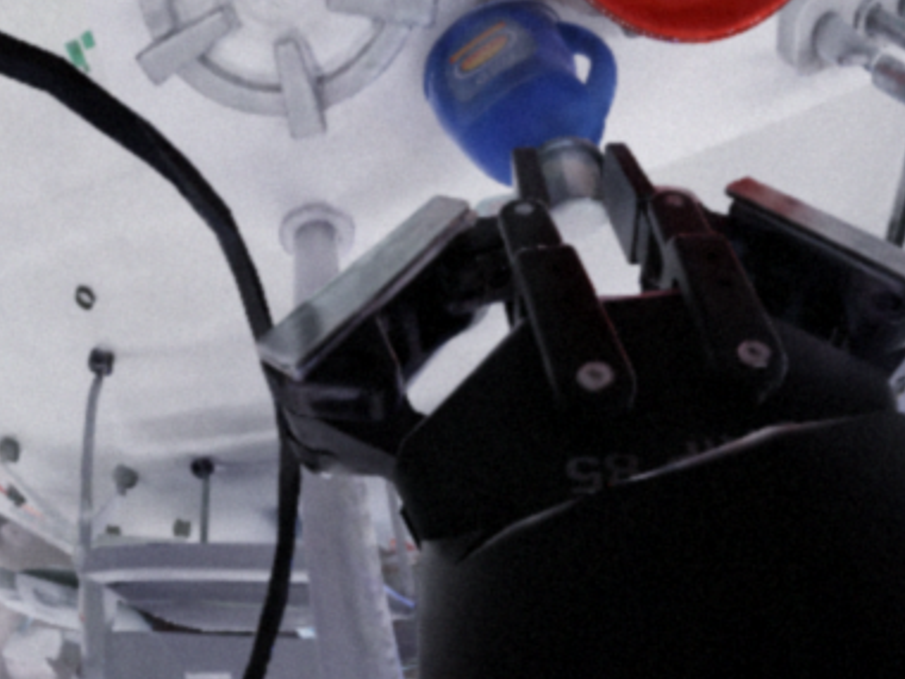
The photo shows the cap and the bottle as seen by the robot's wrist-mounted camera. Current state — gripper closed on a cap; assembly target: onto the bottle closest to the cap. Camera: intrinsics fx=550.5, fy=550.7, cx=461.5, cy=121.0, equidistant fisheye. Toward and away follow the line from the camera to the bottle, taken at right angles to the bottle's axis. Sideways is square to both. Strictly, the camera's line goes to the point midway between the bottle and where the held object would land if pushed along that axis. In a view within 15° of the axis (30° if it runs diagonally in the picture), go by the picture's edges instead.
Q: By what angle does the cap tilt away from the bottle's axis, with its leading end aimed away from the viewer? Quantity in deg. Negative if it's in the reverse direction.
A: -1

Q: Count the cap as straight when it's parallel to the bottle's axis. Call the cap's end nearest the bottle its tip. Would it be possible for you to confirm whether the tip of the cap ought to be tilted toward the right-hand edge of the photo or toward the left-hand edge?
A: It ought to be tilted toward the left-hand edge.

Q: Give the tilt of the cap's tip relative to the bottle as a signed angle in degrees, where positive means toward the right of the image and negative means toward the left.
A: +16°

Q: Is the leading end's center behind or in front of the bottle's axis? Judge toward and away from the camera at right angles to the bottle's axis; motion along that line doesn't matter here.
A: in front
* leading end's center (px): [565, 166]
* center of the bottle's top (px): [554, 154]
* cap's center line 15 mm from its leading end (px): [571, 199]
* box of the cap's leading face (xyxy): [525, 135, 604, 194]
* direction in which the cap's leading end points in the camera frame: [0.01, -0.61, 0.79]
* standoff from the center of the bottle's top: 11.4 mm
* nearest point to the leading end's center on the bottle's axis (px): [566, 171]
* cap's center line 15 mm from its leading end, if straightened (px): [582, 192]
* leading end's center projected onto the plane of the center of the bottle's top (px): [553, 148]
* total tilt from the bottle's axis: 16 deg
